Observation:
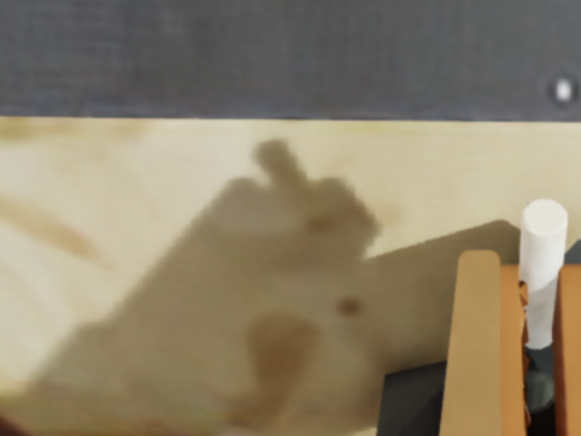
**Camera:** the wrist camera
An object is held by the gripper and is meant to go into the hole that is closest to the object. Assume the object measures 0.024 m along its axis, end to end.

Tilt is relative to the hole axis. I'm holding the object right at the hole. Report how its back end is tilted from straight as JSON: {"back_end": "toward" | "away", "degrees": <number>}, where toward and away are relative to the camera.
{"back_end": "toward", "degrees": 15}
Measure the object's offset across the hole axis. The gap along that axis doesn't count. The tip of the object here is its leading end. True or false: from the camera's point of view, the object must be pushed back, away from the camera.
False
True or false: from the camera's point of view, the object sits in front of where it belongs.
False
